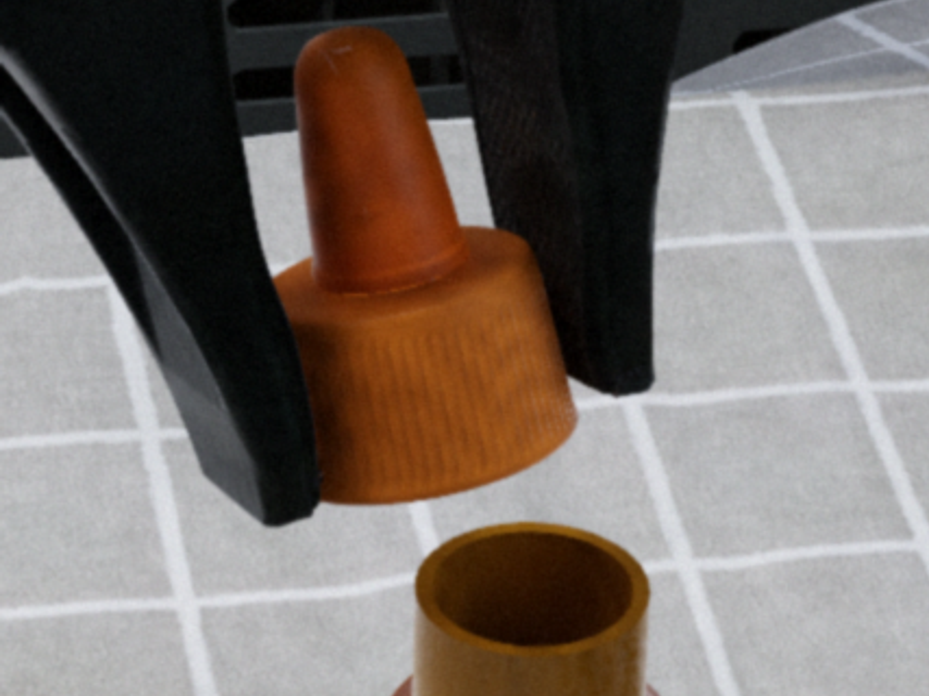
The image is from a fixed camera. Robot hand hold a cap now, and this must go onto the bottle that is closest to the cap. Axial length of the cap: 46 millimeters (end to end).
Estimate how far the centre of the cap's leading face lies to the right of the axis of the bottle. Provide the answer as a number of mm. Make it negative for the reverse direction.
-11.2
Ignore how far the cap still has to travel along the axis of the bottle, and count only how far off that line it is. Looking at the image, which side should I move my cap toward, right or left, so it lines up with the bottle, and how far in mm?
Right, 11.2 mm
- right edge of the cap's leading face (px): [580, 422]
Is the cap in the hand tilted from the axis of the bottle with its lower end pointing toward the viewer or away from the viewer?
toward
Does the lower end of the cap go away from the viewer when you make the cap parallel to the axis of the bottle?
yes
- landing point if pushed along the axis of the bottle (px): [427, 586]
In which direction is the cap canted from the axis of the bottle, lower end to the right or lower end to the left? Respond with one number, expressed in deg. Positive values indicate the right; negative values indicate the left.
12
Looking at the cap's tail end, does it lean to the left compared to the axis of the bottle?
yes
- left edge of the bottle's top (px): [413, 584]
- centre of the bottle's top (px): [532, 587]
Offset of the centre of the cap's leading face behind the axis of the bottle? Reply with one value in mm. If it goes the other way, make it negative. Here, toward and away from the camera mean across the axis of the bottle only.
-0.2
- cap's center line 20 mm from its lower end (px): [393, 269]
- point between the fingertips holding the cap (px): [432, 425]
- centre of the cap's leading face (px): [430, 448]
